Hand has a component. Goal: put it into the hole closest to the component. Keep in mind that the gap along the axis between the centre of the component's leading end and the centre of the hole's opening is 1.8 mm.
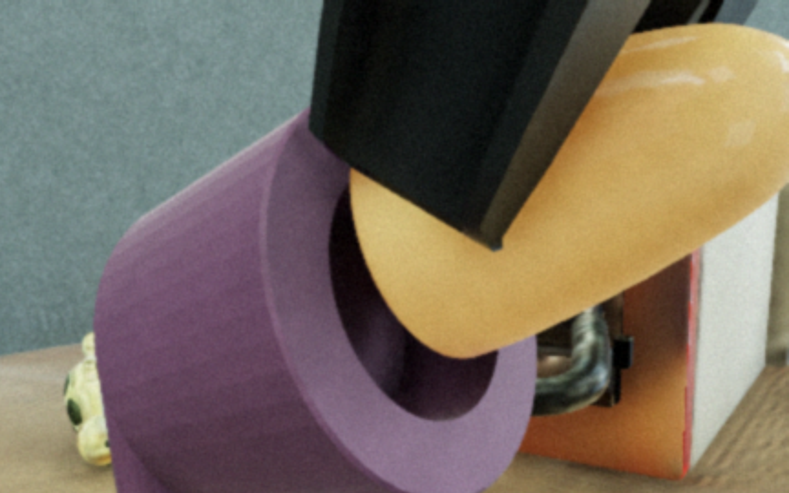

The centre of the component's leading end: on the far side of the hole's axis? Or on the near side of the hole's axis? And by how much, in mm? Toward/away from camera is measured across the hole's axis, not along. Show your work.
Leading end at (427, 234), hole at (422, 290)
Gap along the axis ≈ 1.8 mm
Pushed straight in, it lands at (416, 238)
Its miss has a component of 12.1 px to the far side
Scale that way ≈ 4.04 px/mm
Offset = 12.1 / 4.04 = 3.0 mm
Answer: Far side, 3.0 mm
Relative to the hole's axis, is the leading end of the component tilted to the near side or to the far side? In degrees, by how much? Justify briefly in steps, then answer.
Leading end at (427, 234)
30 mm back along its center line: (654, 145)
If it were straight, that would be at (651, 145)
The difference has a component of 2.8 px to the far side
At about 3.22 px/mm, that's 2.8 / 3.22 = 0.9 mm
Its rear end leans asin(0.9 / 30) = 2° that way, so its leading end points to the near side
Answer: Near side, 2°
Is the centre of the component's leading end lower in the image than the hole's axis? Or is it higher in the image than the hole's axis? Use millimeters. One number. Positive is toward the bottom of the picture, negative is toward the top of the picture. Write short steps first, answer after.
Leading end at (427, 234), hole at (422, 290)
Gap along the axis ≈ 1.8 mm
Pushed straight in, it lands at (416, 238)
Its miss has a component of 50.1 px toward the top of the picture
Scale that way ≈ 6.99 px/mm
Offset = 50.1 / 6.99 = 7.2 mm
Answer: -7.2
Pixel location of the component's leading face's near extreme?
(353, 258)
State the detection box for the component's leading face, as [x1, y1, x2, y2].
[341, 114, 497, 357]
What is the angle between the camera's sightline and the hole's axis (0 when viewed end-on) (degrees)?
56°
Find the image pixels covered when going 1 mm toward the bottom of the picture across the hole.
7.0
